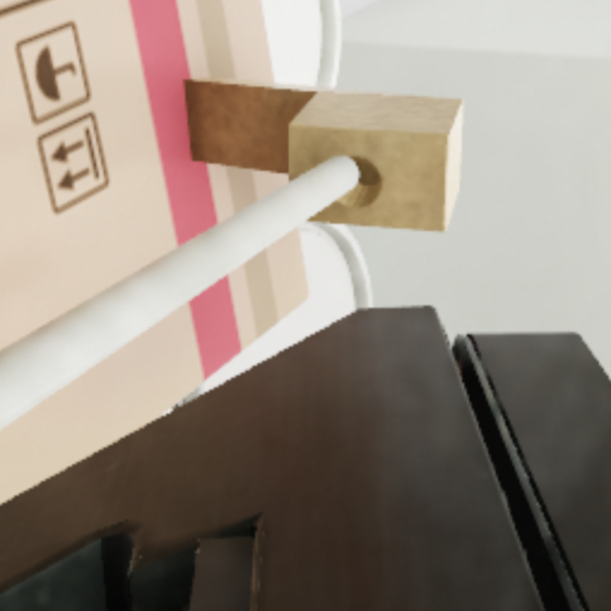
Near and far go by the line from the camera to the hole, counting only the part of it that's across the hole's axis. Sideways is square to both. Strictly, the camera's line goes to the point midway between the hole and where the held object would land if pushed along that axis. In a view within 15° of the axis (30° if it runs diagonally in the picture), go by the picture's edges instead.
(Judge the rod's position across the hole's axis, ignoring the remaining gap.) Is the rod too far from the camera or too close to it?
Too close to the camera, by 1.0 mm.

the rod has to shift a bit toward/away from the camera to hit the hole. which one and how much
away, 1.0 mm

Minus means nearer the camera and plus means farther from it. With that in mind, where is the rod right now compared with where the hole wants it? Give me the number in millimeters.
-1.0 mm

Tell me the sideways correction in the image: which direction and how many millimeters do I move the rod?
Right, 3.2 mm

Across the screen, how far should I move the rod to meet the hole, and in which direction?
3.2 mm to the right

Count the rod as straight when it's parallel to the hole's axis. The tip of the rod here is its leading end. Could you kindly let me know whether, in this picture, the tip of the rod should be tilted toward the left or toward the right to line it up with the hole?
The tip should be tilted toward the left.

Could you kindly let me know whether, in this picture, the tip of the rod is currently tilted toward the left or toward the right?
The tip is tilted toward the right.
